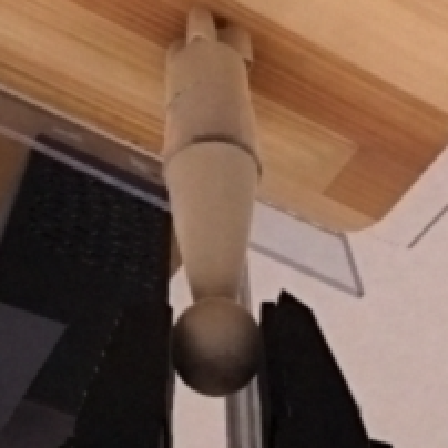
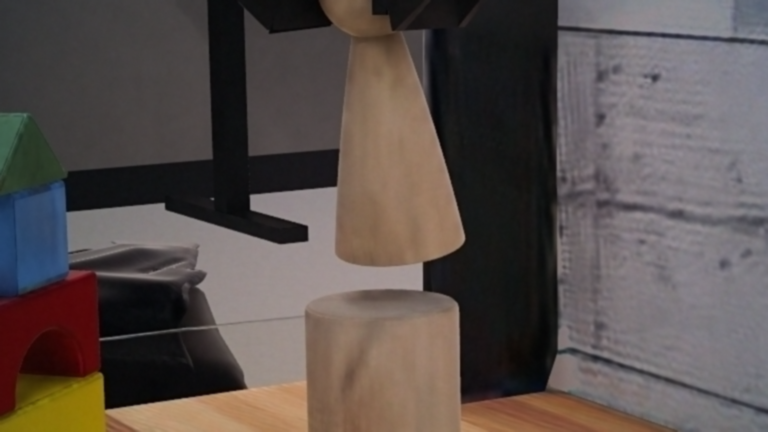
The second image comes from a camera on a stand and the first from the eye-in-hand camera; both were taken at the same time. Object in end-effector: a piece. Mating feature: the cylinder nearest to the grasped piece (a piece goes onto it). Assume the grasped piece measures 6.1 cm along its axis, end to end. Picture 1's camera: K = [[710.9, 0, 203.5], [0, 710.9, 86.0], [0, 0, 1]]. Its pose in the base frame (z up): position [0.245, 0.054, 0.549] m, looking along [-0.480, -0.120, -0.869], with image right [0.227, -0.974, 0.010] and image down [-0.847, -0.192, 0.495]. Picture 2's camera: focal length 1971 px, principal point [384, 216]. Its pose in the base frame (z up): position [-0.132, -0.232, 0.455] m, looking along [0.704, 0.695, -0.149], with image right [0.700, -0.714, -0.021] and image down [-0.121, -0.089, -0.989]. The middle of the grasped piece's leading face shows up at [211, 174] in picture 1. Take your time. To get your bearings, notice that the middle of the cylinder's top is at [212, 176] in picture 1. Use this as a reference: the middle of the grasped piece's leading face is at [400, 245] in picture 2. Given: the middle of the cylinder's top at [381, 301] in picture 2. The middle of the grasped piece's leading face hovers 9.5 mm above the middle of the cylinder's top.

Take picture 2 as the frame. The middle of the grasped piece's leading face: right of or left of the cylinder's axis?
right

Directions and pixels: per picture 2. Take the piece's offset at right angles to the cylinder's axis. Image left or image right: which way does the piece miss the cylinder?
Image right

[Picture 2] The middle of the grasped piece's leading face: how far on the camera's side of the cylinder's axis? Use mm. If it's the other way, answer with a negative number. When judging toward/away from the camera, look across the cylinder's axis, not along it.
-7

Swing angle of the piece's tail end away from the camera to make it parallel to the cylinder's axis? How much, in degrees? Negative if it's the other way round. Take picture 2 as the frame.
8

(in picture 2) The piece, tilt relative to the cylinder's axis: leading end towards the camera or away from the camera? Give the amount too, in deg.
away, 8°

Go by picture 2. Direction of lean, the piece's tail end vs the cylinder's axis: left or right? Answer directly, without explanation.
left

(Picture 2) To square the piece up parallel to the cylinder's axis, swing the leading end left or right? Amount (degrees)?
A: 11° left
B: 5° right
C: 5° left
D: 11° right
C
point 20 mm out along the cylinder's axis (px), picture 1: [213, 222]
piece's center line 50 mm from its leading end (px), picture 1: [216, 343]
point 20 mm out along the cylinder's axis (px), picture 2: [379, 195]
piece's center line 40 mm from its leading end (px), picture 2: [377, 39]
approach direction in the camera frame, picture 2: [0.02, 0.99, 0.15]
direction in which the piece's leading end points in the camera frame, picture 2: [0.11, 0.95, 0.29]
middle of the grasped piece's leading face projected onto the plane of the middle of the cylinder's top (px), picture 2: [401, 294]
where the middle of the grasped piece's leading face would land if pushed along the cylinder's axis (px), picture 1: [211, 153]

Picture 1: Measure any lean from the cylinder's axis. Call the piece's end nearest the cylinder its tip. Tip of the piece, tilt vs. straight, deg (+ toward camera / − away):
10°

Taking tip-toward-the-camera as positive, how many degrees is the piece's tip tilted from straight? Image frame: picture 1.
10 degrees
